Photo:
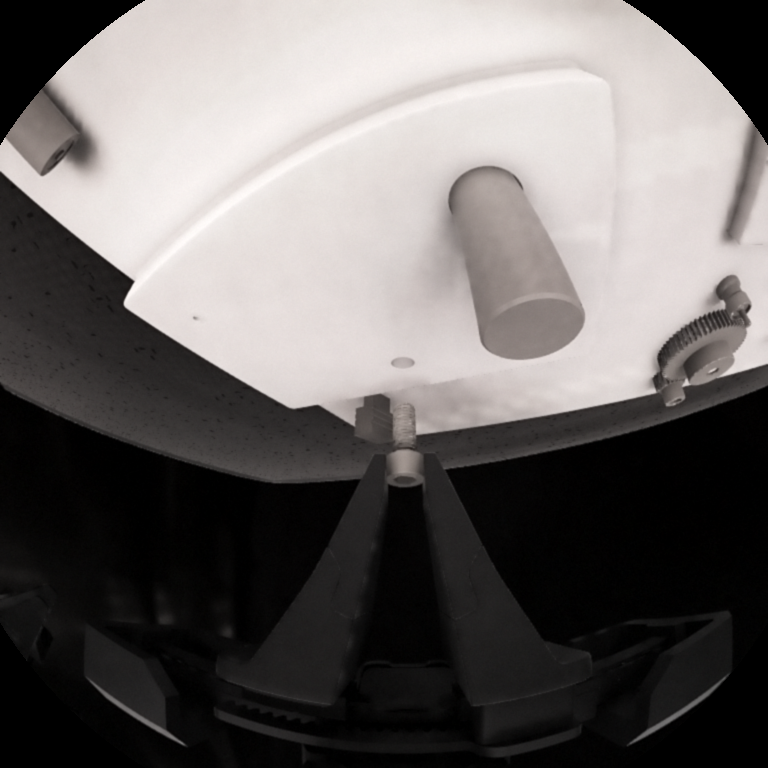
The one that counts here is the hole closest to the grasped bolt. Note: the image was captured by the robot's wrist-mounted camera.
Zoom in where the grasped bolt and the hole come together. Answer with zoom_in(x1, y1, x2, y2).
zoom_in(310, 330, 480, 500)
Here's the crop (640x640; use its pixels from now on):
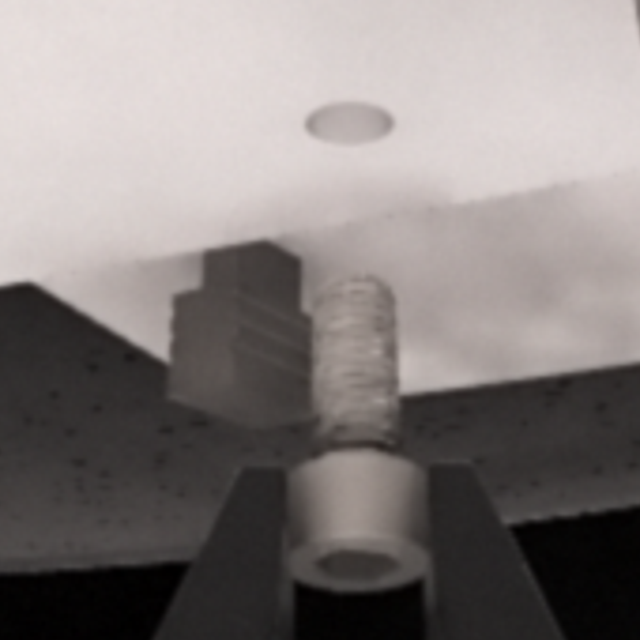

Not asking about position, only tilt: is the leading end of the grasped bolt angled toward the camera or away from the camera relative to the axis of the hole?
Away

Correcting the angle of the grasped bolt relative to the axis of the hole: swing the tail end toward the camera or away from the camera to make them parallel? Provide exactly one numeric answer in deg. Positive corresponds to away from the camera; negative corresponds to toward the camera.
13

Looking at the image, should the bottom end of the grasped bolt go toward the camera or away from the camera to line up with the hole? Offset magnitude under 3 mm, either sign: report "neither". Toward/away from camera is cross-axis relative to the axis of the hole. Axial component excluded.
neither
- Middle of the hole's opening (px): x=349, y=125
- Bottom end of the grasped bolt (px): x=354, y=296
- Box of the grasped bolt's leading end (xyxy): [312, 272, 395, 319]
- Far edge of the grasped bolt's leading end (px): x=354, y=320
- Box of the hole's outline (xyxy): [306, 103, 393, 147]
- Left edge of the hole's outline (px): x=305, y=126
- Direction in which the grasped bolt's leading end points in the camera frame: [0.02, -0.77, 0.64]
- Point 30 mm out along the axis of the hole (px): x=352, y=408
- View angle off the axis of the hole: 60°

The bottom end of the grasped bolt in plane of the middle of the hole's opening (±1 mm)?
No
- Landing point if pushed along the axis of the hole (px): x=351, y=136
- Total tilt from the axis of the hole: 13°
